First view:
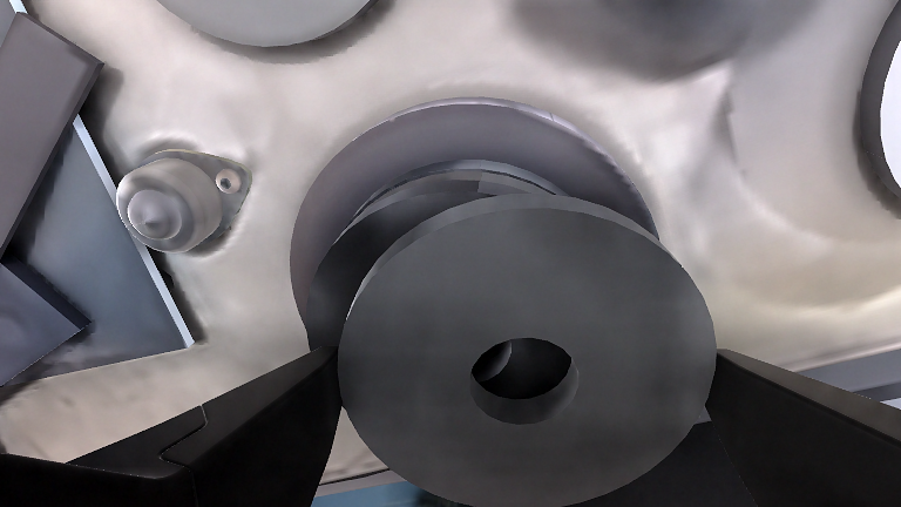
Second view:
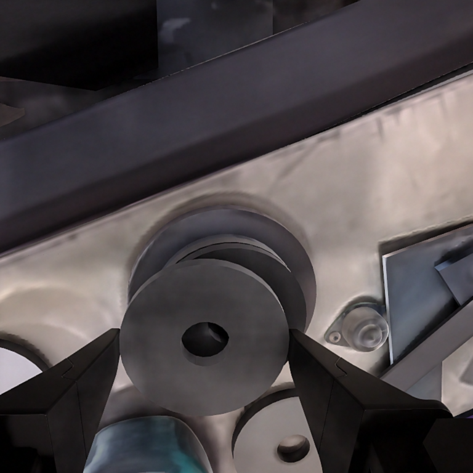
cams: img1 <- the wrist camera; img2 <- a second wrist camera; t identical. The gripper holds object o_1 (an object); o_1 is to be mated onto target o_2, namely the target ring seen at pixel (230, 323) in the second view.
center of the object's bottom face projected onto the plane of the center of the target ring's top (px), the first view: (519, 340)
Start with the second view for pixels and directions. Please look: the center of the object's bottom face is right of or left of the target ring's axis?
left
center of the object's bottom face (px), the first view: (519, 359)
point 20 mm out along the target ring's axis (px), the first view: (454, 407)
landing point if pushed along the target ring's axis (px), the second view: (203, 328)
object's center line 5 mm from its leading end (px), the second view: (205, 341)
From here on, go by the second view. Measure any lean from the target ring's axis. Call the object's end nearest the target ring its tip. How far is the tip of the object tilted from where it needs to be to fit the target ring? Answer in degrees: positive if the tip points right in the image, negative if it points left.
+5°
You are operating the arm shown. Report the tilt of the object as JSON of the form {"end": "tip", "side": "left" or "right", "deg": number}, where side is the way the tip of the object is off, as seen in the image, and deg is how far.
{"end": "tip", "side": "right", "deg": 5}
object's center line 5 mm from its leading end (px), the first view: (522, 374)
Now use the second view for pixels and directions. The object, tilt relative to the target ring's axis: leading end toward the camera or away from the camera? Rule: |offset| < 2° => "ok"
ok
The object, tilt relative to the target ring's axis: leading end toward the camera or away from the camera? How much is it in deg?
1° away
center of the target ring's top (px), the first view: (463, 346)
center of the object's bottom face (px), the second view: (205, 335)
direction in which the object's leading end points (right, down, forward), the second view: [-0.08, -0.28, 0.96]
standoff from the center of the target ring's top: 6.9 mm
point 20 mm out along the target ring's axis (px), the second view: (237, 344)
